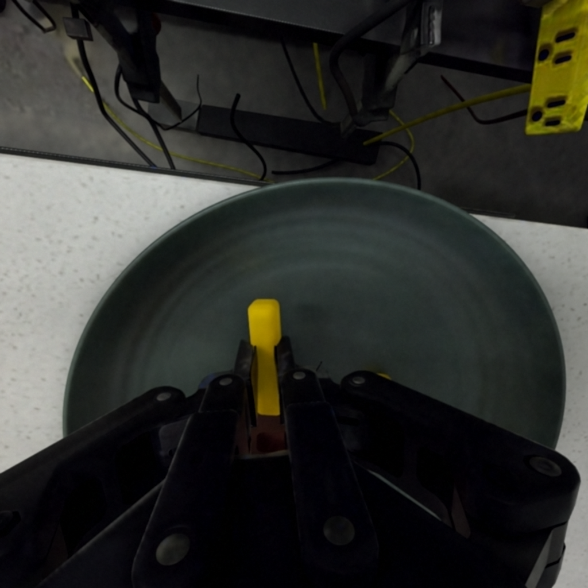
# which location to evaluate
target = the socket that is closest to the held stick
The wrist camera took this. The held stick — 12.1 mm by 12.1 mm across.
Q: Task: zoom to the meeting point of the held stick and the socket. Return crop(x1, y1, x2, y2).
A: crop(200, 290, 360, 450)
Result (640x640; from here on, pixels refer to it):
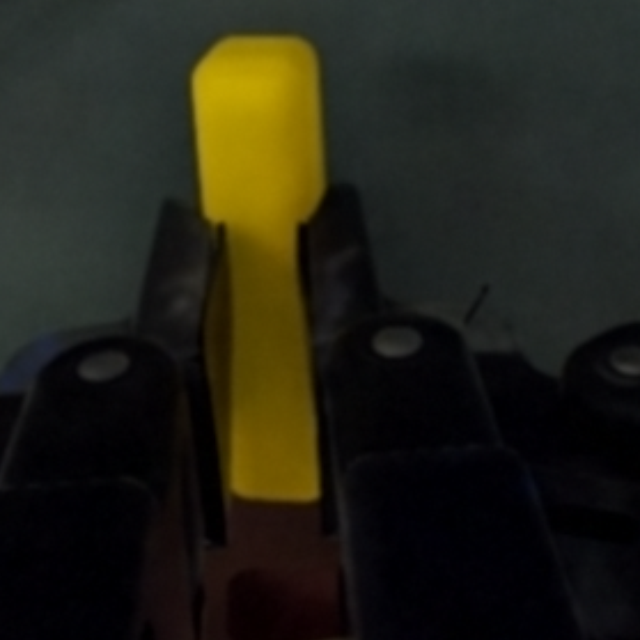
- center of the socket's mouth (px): [286, 606]
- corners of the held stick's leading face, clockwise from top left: [249, 448], [341, 452], [323, 511], [225, 505]
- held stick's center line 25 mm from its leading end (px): [271, 283]
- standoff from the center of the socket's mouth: 13.1 mm
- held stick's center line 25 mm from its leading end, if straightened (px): [294, 280]
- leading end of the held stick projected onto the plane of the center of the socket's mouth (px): [280, 576]

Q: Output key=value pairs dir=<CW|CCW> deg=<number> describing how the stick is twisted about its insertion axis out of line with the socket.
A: dir=CW deg=14

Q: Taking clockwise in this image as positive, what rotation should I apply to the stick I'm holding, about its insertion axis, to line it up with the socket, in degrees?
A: -14°

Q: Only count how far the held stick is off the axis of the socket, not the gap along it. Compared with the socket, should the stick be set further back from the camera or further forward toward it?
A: Further forward

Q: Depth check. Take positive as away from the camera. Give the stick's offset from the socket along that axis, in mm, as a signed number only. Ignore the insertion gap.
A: +5.3

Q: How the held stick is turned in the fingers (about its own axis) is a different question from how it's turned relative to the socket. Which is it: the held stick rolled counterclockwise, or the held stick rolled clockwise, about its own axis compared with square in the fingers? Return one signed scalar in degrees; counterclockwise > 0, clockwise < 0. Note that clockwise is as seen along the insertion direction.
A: -13

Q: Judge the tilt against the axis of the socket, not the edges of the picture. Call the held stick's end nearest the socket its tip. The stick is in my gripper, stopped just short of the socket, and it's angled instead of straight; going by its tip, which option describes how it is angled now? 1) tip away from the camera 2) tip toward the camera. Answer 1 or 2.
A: 1

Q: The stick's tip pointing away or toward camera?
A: away

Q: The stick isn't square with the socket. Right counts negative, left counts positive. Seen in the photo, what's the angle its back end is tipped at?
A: 6°

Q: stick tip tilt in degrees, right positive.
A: 6

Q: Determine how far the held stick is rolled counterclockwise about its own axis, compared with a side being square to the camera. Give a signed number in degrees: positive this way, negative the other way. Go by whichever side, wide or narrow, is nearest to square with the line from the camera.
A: -15

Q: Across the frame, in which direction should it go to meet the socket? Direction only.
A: right
